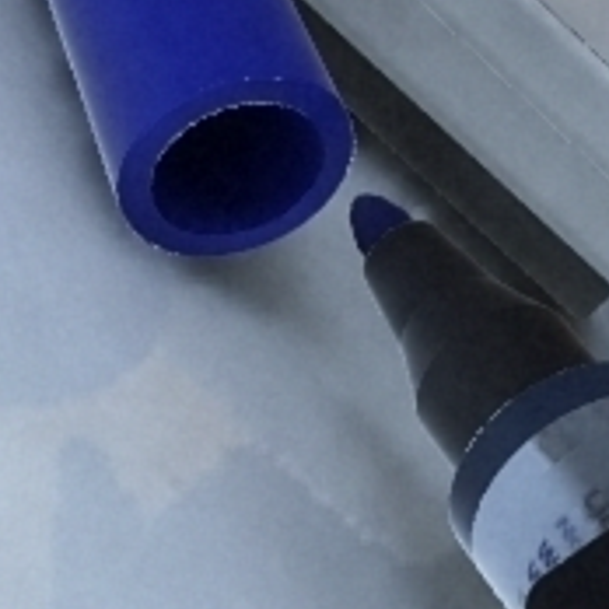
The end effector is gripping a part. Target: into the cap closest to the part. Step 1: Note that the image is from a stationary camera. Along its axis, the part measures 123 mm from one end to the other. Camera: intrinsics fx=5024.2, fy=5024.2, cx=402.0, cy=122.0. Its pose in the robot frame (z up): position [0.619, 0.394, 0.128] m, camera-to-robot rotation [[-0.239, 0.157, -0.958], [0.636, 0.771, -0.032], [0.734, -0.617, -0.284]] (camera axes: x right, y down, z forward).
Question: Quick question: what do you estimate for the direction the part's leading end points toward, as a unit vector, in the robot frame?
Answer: [-0.60, -0.78, -0.16]
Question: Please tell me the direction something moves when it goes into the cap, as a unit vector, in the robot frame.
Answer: [-0.68, -0.74, 0.00]
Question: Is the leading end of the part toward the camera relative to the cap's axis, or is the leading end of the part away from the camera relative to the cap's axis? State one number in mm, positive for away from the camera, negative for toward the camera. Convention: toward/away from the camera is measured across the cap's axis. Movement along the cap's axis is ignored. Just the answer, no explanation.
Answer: 3.6
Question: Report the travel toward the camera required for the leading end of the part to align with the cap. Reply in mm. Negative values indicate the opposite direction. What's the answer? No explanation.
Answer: 3.6
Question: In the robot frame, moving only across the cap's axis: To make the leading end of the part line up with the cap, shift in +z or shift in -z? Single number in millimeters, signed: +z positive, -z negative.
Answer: -5.3
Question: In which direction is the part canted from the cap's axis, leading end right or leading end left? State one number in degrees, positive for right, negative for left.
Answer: -10.7
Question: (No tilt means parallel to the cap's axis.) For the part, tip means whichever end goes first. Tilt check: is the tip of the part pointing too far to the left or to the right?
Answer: left
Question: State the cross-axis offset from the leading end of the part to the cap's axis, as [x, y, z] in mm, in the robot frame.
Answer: [4.7, -4.3, -5.3]
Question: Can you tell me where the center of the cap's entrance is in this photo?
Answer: (237, 170)
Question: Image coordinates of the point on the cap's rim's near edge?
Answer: (212, 113)
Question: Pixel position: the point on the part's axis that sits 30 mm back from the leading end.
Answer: (556, 455)
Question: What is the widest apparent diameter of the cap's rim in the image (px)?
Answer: 181 px
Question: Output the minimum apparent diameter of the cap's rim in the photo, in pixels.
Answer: 122 px
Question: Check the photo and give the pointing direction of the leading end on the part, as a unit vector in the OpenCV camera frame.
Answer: [-0.48, -0.60, 0.65]
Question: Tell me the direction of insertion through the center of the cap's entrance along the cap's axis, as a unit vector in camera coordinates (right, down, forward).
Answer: [-0.31, -0.67, 0.67]
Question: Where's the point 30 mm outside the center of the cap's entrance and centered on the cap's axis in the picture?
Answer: (357, 457)
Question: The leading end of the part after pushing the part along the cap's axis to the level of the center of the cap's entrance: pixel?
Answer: (341, 161)
